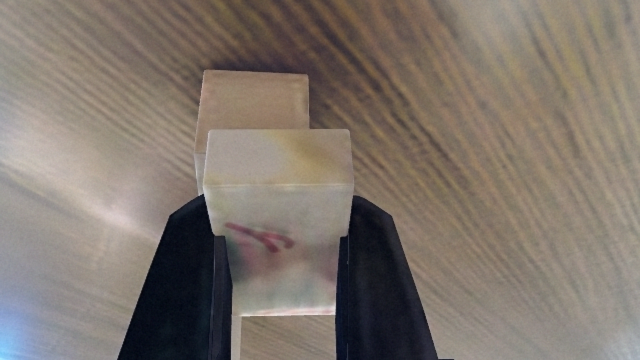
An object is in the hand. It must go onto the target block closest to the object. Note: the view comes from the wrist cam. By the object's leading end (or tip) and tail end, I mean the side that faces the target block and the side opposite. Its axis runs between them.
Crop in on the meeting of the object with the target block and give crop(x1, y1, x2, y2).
crop(80, 0, 440, 360)
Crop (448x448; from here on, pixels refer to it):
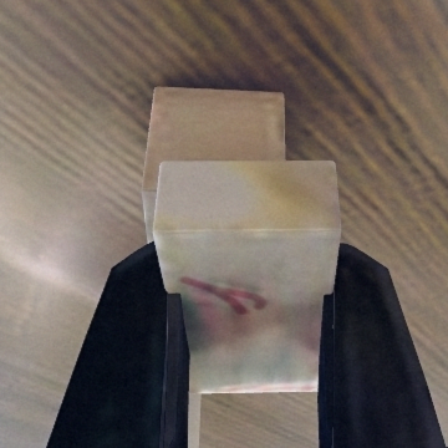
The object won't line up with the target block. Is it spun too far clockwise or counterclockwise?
It's spun 4° too far counterclockwise.
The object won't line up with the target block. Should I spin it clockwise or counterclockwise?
Spin it 4° clockwise.
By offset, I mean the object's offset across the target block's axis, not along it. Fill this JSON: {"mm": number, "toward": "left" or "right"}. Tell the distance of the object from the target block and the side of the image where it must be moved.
{"mm": 7.8, "toward": "left"}
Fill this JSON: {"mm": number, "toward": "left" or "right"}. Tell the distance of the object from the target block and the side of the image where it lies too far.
{"mm": 7.8, "toward": "right"}
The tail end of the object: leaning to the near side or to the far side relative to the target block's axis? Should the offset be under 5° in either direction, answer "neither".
neither
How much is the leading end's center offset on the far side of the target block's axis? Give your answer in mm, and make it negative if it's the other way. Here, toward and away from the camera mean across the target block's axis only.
-5.8
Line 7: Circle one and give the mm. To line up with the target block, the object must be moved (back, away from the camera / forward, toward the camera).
Back, away from the camera, 5.8 mm
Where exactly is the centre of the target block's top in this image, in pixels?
[213, 234]
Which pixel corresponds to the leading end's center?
[251, 260]
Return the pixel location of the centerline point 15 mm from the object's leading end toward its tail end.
[251, 327]
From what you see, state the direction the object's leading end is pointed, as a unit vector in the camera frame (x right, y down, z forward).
[-0.04, -0.80, 0.60]
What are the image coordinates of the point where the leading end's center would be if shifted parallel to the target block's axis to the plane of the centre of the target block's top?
[252, 219]
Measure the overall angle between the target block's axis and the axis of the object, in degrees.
1°
